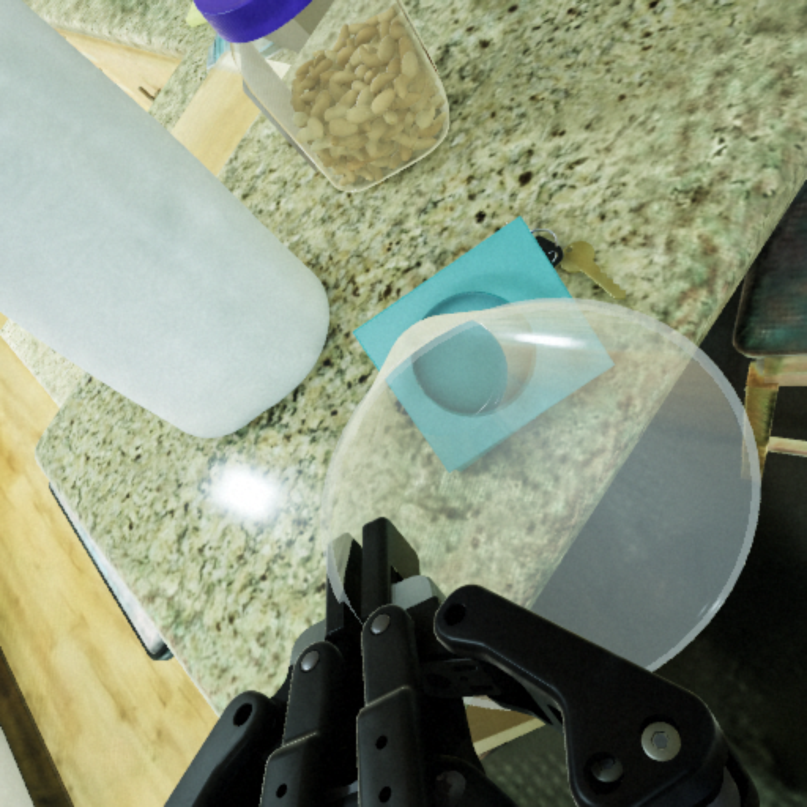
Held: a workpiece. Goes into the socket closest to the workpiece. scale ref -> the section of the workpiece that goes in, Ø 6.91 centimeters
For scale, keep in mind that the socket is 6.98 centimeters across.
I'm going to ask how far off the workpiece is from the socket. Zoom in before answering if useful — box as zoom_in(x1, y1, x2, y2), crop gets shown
zoom_in(140, 180, 570, 610)
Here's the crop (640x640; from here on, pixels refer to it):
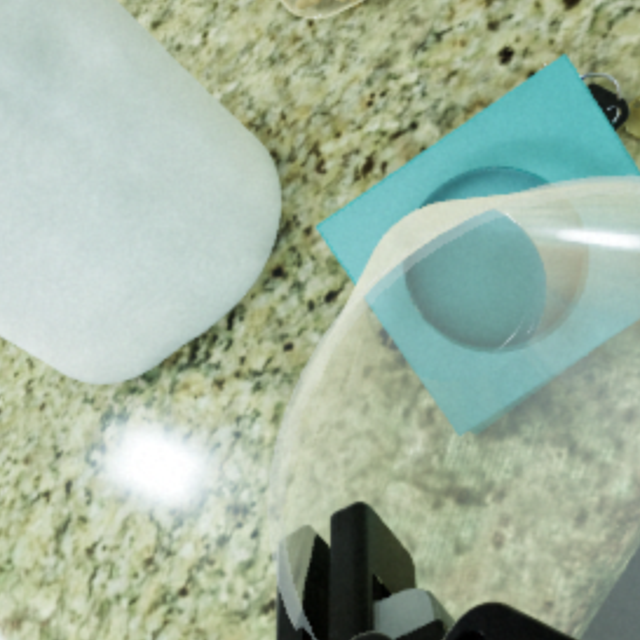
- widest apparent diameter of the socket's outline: 188 px
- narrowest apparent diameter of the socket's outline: 184 px
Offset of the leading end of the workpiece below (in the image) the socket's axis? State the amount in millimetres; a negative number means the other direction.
11
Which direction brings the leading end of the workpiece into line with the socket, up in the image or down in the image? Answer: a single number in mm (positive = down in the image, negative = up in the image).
-11
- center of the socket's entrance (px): (495, 261)
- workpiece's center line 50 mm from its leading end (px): (475, 322)
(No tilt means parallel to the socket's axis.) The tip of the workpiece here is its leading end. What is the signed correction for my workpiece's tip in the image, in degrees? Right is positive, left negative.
4.4°
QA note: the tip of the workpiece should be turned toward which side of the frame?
Right
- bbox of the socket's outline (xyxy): [402, 166, 589, 353]
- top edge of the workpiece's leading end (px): (456, 206)
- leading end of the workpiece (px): (454, 291)
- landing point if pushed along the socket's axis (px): (453, 290)
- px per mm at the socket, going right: 2.7
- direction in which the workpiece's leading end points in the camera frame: [-0.06, -0.24, 0.97]
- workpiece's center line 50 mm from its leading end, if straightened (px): (463, 306)
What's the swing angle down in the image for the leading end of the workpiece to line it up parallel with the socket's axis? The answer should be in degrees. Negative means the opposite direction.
5.8
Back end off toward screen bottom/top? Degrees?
Toward screen bottom, 5.8°
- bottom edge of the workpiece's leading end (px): (452, 372)
